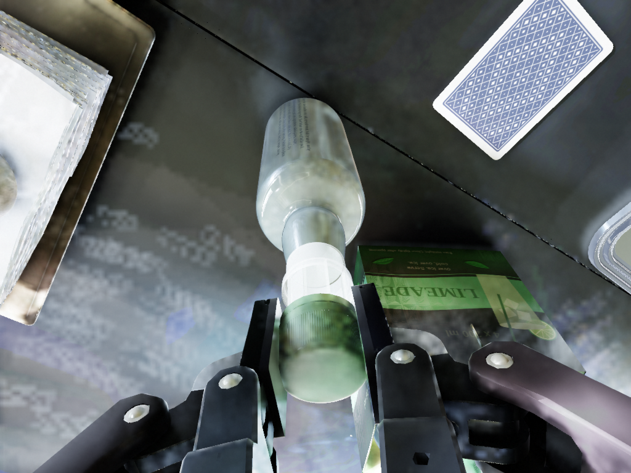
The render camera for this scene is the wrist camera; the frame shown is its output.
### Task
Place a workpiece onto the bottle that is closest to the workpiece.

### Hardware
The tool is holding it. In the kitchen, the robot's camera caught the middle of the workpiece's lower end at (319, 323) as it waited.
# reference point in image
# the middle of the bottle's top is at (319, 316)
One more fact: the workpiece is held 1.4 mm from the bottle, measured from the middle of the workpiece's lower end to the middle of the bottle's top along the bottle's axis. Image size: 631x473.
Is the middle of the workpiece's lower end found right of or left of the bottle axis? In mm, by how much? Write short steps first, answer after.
Leading end at (319, 323), bottle at (319, 316)
Gap along the axis ≈ 1.4 mm
Pushed straight on, it lands at (319, 320)
Its miss has a component of 0.7 px left
Scale that way ≈ 3.2 px/mm
Offset = 0.7 / 3.2 = 0.2 mm
Answer: left, 0.2 mm
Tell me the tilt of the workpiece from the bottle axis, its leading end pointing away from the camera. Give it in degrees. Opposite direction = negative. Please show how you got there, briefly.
If it were straight, the workpiece would be seen about 45° from end-on
It's seen about 45° from end-on
Its tail end leans 45 - 45 = 0°
Answer: 0
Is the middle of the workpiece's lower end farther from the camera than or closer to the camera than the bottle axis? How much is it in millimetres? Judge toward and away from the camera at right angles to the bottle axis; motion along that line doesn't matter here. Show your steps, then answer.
Leading end at (319, 323), bottle at (319, 316)
Gap along the axis ≈ 1.4 mm
Pushed straight on, it lands at (319, 320)
Its miss has a component of 4.1 px farther from the camera
Scale that way ≈ 2.31 px/mm
Offset = 4.1 / 2.31 = 1.8 mm
Answer: farther, 1.8 mm
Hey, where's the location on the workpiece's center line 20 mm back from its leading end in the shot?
(323, 376)
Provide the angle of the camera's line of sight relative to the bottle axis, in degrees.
45°
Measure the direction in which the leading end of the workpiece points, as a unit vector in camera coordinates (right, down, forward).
[-0.04, -0.54, 0.84]
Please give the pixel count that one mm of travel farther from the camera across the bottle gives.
2.3
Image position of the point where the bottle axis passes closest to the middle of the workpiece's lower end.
(320, 319)
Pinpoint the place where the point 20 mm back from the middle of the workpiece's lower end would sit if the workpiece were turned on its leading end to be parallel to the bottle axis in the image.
(324, 376)
